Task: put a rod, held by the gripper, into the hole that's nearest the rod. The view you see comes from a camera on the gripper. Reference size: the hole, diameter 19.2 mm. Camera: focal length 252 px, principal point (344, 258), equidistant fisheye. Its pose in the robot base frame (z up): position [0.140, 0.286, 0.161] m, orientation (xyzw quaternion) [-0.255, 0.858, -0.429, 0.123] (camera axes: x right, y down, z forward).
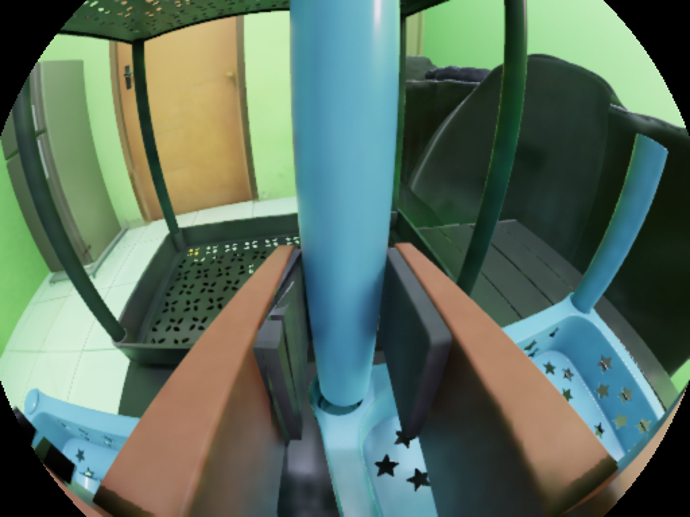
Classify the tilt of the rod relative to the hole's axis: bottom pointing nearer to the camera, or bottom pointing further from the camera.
nearer
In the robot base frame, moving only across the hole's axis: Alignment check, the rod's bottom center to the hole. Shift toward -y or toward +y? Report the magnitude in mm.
1.5 mm +y
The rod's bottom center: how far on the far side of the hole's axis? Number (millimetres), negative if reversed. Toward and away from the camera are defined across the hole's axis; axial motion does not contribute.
0.3
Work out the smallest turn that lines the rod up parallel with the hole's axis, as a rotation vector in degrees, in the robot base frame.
[-7, -5, 0]
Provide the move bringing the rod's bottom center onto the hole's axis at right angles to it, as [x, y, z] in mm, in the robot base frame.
[1.6, 1.5, 0.0]
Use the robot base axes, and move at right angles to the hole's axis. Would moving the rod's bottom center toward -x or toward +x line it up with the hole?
+x
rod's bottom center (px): (344, 387)
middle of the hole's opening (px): (338, 391)
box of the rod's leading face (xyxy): [320, 368, 367, 407]
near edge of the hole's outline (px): (338, 415)
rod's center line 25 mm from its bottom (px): (344, 344)
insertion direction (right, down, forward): [-0.01, 0.80, 0.60]
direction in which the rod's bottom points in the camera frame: [0.00, 0.88, 0.48]
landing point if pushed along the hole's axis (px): (344, 391)
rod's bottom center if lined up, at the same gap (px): (338, 388)
